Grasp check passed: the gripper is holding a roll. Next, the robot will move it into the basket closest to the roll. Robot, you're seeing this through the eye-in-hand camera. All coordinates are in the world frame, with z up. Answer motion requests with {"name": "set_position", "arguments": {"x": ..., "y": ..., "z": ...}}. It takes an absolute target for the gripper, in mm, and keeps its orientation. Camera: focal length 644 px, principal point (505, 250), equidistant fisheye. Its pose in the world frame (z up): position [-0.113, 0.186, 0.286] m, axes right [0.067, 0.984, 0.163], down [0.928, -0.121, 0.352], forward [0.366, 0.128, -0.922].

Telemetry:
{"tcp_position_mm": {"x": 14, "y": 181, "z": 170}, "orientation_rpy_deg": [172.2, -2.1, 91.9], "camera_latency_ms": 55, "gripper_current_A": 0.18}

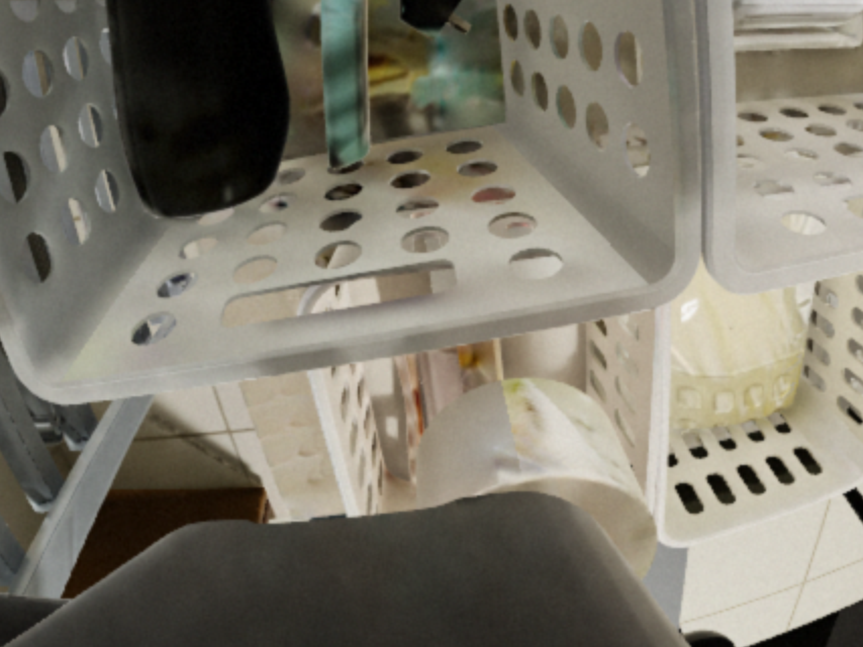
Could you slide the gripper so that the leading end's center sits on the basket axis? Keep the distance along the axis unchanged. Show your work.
Now at {"x": 14, "y": 181, "z": 170}
Move by {"x": 27, "y": -1, "z": 0}
x: 14 + 27 = 41
y: 181 - 1 = 180
z: 170 + 0 = 170
=> {"name": "set_position", "arguments": {"x": 41, "y": 180, "z": 170}}
